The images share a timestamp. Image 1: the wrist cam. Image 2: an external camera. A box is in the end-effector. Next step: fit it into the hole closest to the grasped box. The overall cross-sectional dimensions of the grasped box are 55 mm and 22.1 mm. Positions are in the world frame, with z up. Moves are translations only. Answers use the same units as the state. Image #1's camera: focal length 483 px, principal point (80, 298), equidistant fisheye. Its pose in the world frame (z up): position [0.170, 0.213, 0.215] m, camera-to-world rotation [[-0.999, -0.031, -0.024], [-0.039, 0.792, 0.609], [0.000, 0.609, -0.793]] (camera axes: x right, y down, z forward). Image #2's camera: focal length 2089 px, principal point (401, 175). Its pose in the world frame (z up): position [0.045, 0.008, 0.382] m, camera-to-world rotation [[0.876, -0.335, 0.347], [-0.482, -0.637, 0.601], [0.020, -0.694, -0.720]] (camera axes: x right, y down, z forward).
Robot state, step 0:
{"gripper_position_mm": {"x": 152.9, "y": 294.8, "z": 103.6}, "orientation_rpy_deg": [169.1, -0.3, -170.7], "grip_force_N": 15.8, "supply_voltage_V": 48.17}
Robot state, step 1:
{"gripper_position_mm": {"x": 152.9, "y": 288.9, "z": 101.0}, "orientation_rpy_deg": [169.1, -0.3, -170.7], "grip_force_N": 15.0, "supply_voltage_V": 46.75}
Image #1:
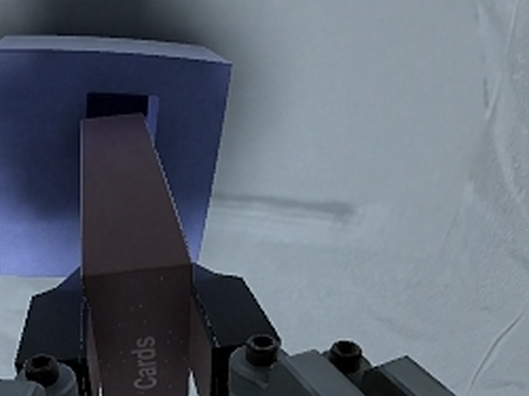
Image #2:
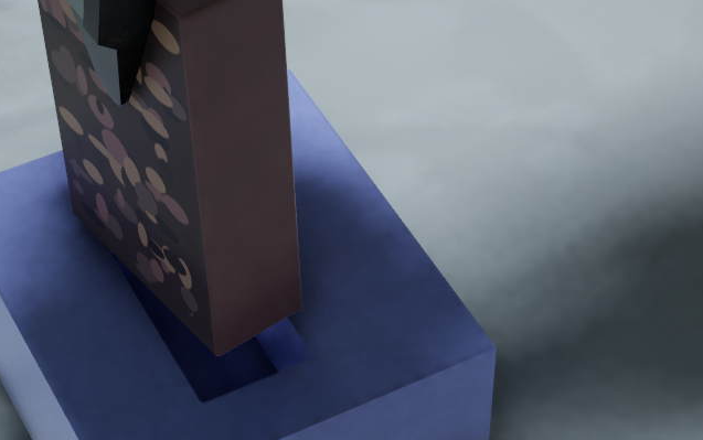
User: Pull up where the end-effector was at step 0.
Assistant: {"x": 152.9, "y": 294.8, "z": 103.6}
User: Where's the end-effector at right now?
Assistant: {"x": 152.9, "y": 288.9, "z": 101.0}
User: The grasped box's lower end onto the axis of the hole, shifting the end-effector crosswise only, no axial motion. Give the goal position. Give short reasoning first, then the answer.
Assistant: Now at {"x": 152.9, "y": 288.9, "z": 101.0}
Move by {"x": 0.6, "y": -4.6, "z": 0.0}
x: 152.9 + 0.6 = 153.5
y: 288.9 - 4.6 = 284.3
z: 101.0 + 0.0 = 101.0
So: {"x": 153.5, "y": 284.3, "z": 101.0}
